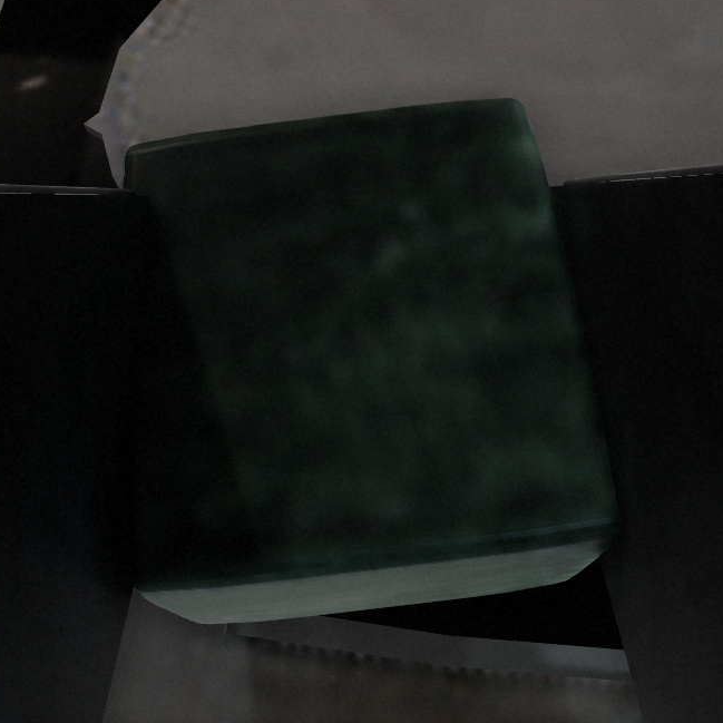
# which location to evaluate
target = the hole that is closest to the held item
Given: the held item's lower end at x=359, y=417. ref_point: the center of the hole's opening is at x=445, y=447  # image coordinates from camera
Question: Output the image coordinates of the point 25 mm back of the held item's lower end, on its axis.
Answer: x=348, y=332

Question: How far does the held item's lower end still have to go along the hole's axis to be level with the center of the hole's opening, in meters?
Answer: Hard to tell when looking along the axis: about 0.0010 to 0.0130 m. A look from the side would help.

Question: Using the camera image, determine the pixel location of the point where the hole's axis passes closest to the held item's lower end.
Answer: x=448, y=426

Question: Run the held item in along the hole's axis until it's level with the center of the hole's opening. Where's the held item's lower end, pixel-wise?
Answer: x=360, y=437

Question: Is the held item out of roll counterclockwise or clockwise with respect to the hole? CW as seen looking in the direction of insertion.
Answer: Counterclockwise

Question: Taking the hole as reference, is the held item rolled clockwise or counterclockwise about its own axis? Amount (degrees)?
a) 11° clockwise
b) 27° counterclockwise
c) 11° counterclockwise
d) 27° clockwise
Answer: c

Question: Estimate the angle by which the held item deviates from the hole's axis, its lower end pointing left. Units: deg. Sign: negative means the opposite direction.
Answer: 0

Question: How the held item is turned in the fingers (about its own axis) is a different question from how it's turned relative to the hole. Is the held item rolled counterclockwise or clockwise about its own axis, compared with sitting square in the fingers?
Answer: Counterclockwise

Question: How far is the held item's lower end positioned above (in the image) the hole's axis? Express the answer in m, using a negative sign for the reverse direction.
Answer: 0.0010

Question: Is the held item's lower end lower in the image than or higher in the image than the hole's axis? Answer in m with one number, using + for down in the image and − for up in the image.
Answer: -0.0010

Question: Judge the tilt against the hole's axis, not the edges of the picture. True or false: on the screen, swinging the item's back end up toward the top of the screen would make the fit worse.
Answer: False

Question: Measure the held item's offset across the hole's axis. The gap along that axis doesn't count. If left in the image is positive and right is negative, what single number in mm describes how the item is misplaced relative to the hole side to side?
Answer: +7.6 mm

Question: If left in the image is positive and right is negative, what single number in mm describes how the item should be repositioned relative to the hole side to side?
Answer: -7.6 mm
